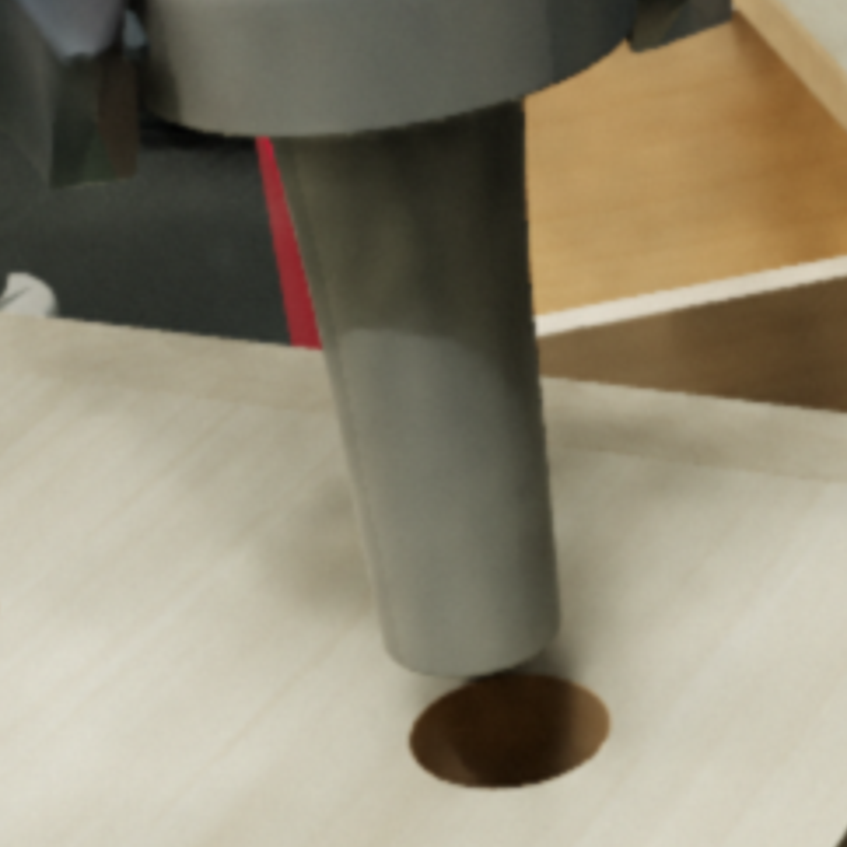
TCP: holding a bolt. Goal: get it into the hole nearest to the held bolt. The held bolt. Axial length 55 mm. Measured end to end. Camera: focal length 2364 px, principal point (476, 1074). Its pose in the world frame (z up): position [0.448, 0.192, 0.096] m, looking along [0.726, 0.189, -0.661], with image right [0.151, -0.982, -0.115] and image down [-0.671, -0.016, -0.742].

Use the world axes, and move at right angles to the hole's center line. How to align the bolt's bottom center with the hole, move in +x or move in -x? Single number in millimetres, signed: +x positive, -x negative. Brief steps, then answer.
Move right ≈ 1.9 mm, along [0.22, -0.98, 0.00]
Move away from the camera ≈ -5.9 mm, along [0.98, 0.22, 0.00]
x: 1.9 × 0.22 + -5.9 × 0.98 = -5.4 mm
Answer: -5.4
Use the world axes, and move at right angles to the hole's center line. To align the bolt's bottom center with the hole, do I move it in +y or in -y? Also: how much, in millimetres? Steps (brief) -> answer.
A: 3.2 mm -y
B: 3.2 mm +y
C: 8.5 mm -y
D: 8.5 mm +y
Move right ≈ 1.9 mm, along [0.22, -0.98, 0.00]
Move away from the camera ≈ -5.9 mm, along [0.98, 0.22, 0.00]
y: 1.9 × -0.98 + -5.9 × 0.22 = -3.2 mm
Answer: A
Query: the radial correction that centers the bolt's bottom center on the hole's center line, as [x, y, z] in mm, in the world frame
[-5.3, -3.1, 0.0]
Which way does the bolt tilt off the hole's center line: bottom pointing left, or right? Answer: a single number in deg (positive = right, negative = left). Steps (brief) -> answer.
Bottom at (472, 631)
30 mm back along its center line: (417, 263)
If it were straight, that would be at (423, 266)
The difference has a component of 5.4 px left
At about 14.04 px/mm, that's 5.4 / 14.04 = 0.4 mm
Its tail end leans asin(0.4 / 30) = 1° that way, so its bottom points right
Answer: 1
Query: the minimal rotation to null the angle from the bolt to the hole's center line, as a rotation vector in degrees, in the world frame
[1, -1, 0]
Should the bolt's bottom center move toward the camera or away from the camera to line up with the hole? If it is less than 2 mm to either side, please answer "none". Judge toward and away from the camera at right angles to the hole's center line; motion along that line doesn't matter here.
Toward
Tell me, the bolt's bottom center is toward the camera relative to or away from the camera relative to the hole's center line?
Away
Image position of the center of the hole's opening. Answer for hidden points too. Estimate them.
(509, 729)
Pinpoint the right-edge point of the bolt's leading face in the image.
(562, 618)
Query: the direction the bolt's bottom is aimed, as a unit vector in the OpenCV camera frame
[0.13, 0.75, 0.64]
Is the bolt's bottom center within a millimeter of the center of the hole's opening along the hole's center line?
No
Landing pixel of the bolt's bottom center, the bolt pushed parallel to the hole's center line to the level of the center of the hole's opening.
(480, 693)
